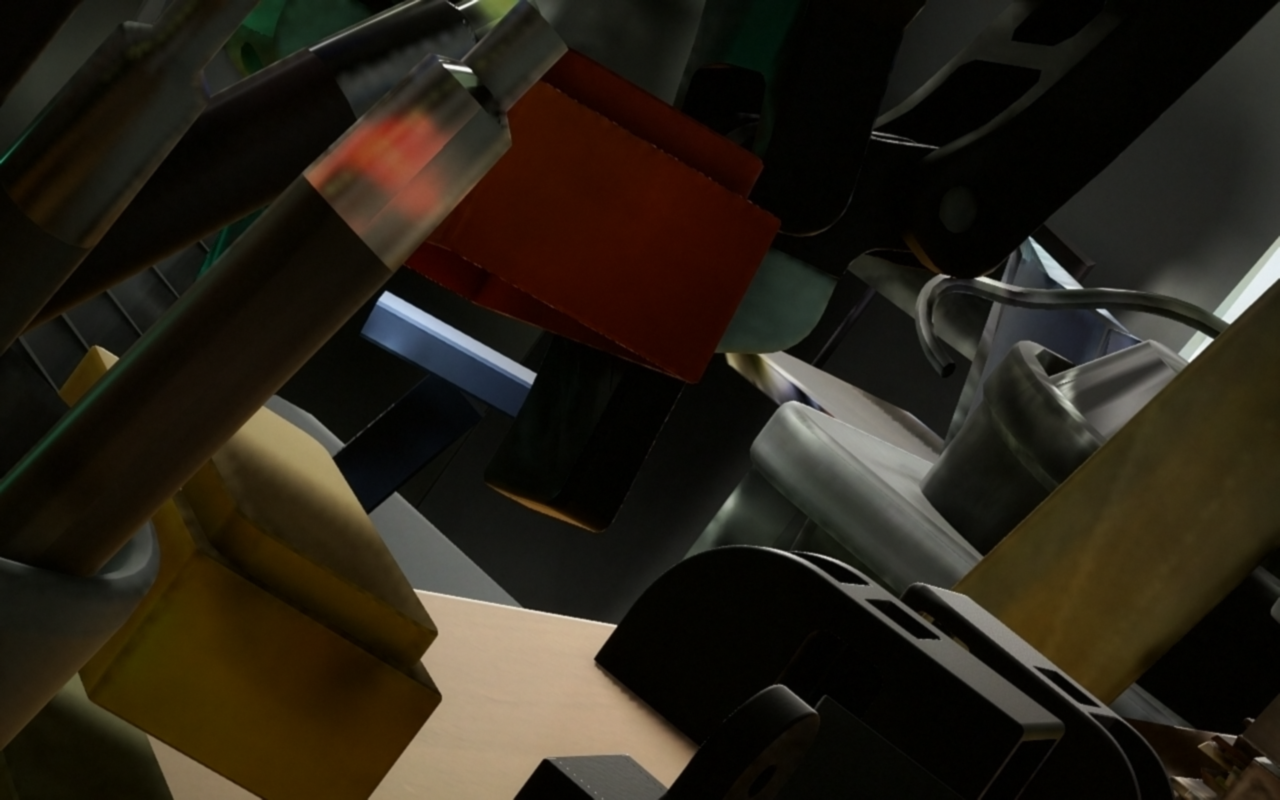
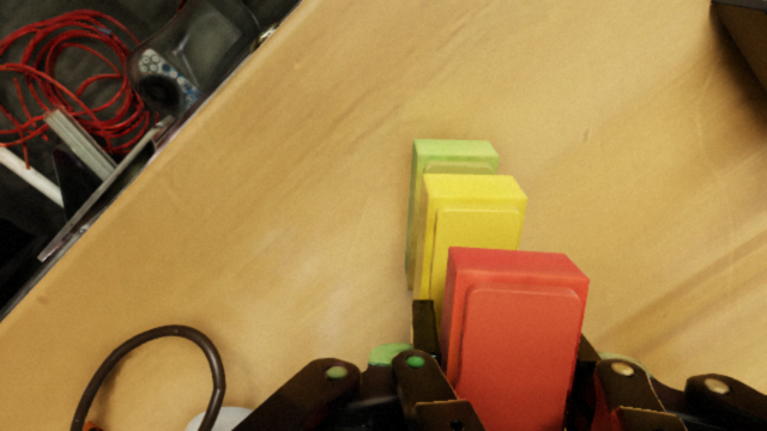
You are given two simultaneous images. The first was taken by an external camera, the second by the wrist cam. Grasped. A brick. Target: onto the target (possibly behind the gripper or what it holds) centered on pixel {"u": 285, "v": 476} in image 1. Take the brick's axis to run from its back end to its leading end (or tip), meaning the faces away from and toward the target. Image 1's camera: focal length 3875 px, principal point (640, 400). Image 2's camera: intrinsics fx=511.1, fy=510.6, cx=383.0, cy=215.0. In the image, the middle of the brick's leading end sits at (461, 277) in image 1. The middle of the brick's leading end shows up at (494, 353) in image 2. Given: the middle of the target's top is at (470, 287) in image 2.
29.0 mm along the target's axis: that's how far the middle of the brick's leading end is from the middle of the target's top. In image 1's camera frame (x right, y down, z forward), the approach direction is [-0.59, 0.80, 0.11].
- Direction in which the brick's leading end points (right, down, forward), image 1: [-0.46, 0.89, -0.05]
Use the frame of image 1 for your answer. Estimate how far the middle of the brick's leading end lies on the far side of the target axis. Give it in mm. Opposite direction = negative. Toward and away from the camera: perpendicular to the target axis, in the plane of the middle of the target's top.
-1.7
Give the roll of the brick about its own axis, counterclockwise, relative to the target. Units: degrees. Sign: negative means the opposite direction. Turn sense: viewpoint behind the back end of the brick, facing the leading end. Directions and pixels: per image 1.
-1
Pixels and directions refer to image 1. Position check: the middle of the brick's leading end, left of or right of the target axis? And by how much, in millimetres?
Right, 2.7 mm
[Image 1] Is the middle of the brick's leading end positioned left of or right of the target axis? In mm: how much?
Right, 2.7 mm
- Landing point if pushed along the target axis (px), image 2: (474, 294)
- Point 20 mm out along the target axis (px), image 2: (482, 326)
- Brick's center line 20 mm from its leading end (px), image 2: (507, 394)
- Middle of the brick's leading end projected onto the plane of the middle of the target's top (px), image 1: (304, 493)
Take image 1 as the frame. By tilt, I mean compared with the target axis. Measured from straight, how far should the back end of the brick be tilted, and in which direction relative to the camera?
10°, toward the camera
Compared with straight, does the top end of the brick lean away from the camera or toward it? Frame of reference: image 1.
away
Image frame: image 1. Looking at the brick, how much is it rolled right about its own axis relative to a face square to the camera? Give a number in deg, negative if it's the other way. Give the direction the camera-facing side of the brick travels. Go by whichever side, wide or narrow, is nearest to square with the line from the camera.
21
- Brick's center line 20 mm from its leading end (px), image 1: (547, 113)
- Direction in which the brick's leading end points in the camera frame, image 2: [0.03, -0.25, 0.97]
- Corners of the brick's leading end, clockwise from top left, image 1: (249, 180), (440, 244), (698, 386), (480, 306)
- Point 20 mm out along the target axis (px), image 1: (393, 328)
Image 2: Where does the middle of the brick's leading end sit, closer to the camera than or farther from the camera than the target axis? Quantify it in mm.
Farther, 3.1 mm
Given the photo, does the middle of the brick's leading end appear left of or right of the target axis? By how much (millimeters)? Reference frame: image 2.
Right, 0.8 mm
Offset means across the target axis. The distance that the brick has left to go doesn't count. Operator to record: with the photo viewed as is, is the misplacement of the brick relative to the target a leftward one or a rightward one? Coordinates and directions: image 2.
Rightward
